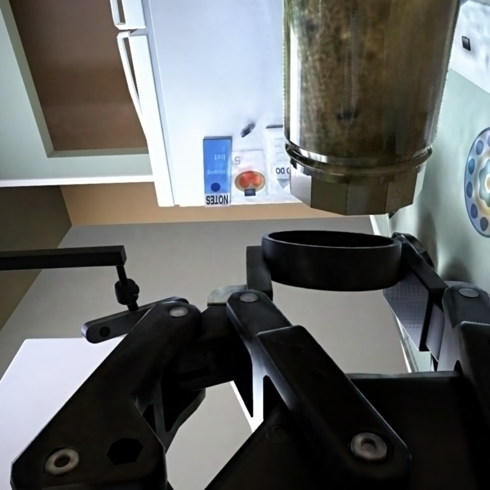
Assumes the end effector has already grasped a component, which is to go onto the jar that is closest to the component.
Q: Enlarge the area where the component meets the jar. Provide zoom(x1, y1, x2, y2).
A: zoom(190, 140, 450, 400)
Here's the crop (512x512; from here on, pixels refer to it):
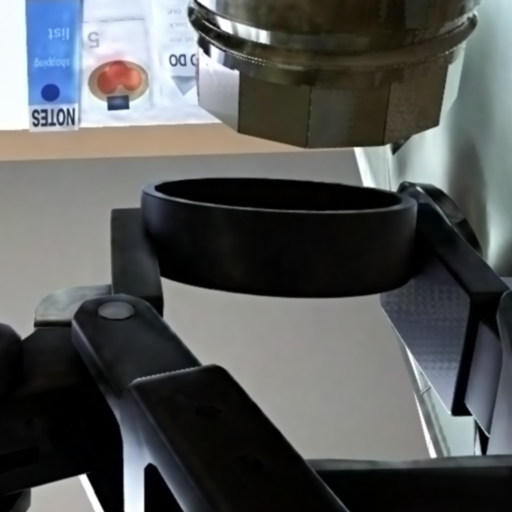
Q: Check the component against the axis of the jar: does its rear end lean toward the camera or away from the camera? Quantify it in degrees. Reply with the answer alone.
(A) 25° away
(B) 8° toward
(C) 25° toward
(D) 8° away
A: C
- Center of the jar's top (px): [321, 86]
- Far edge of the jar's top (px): [322, 35]
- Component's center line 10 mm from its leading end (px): [272, 247]
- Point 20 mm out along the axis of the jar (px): [312, 189]
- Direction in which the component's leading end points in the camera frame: [0.03, -0.99, -0.15]
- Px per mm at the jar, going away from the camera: 2.7
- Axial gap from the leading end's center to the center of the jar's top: 20.7 mm
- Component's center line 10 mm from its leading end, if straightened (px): [273, 238]
